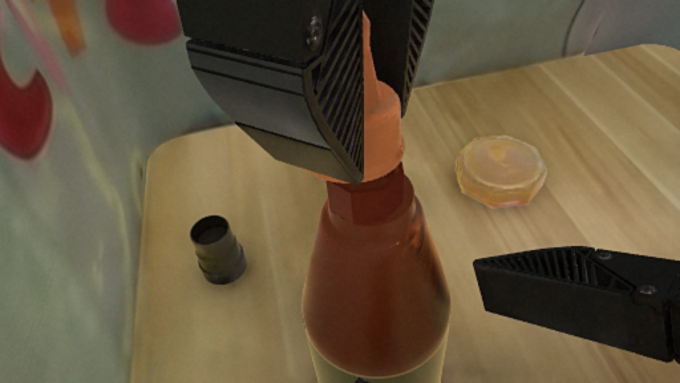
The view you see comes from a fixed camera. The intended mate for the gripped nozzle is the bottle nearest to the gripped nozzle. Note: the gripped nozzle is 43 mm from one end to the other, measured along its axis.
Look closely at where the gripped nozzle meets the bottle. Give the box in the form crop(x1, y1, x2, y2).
crop(270, 60, 450, 240)
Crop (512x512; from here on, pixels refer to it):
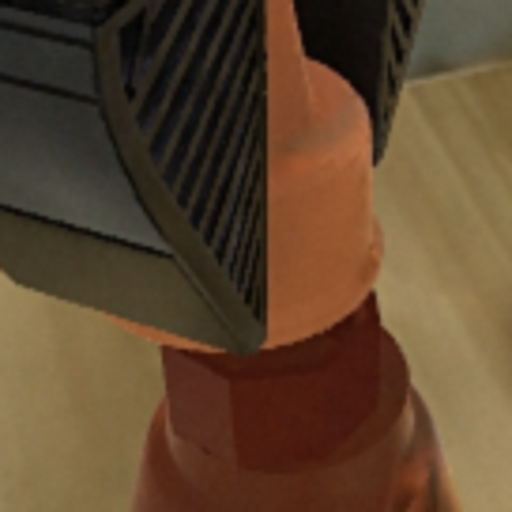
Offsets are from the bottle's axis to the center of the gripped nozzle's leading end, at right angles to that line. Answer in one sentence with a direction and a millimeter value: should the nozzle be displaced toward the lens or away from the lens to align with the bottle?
It should be displaced 1.6 mm toward the lens.
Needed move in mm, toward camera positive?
1.6 mm
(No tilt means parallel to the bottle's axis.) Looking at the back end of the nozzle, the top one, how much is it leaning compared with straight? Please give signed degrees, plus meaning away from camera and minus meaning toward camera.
+6°
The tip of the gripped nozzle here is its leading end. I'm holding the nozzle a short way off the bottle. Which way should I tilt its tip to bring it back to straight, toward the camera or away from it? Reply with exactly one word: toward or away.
away
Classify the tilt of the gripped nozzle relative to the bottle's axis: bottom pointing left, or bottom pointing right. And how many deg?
3° left
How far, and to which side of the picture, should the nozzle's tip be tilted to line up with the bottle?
3° to the right
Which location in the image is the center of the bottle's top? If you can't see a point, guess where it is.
(265, 297)
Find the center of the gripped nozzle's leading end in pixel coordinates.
(227, 255)
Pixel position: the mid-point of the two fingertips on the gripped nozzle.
(207, 214)
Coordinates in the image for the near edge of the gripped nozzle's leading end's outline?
(233, 355)
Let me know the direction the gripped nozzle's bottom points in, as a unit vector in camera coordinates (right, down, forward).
[0.03, 0.75, 0.66]
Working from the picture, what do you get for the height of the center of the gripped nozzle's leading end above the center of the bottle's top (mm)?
4.9
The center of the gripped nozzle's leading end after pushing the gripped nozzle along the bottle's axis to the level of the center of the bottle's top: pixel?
(230, 290)
